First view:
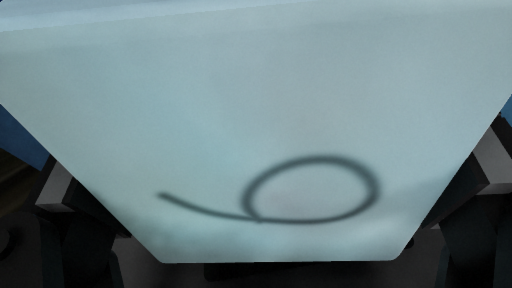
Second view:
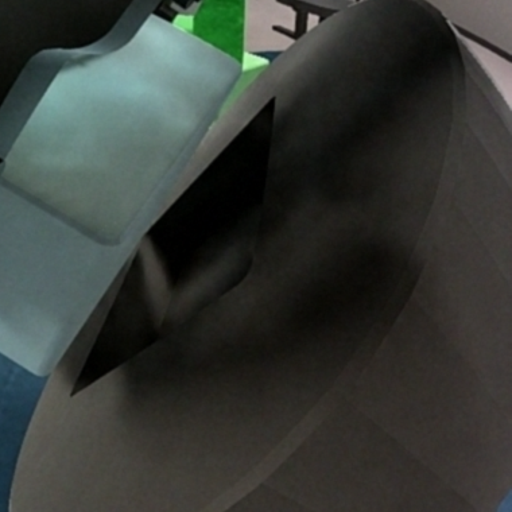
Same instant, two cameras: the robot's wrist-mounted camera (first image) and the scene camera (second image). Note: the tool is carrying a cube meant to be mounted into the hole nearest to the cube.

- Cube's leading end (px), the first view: [271, 168]
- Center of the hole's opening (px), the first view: [286, 171]
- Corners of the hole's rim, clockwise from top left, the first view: [202, 123], [345, 92], [417, 247], [203, 283]
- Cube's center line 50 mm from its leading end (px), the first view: [261, 42]
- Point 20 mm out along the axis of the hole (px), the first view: [281, 145]
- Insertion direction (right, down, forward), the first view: [0.19, 0.56, 0.80]
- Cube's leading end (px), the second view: [143, 230]
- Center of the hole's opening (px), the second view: [175, 245]
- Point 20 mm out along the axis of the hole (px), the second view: [112, 201]
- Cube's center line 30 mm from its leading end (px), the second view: [41, 167]
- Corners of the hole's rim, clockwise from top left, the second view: [276, 93], [249, 277], [67, 399], [145, 233]
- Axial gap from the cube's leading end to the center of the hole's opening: 10.2 mm
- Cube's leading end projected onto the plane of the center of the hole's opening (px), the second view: [176, 253]
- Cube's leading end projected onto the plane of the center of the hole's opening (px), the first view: [274, 180]
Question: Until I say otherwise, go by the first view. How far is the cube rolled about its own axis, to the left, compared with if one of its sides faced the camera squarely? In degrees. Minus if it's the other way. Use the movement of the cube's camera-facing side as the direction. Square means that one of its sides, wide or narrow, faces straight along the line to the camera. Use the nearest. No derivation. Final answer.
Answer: 2
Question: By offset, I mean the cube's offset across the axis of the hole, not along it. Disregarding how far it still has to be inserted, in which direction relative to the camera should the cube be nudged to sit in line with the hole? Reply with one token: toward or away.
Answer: away
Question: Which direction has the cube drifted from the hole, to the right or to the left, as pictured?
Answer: It has drifted to the left.
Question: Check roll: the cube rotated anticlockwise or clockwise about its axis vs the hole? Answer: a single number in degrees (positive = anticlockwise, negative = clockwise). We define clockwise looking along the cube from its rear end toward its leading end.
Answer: -7
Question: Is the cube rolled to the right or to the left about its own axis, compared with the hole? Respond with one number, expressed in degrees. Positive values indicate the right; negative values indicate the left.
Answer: -7
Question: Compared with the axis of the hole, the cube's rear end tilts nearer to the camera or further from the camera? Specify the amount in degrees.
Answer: Further, 8°
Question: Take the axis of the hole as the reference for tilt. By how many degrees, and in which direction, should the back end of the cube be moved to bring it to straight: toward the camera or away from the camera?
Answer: 8°, toward the camera
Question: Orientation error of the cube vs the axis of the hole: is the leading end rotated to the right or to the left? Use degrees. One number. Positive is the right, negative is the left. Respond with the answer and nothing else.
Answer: -7
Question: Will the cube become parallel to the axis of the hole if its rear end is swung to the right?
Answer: No
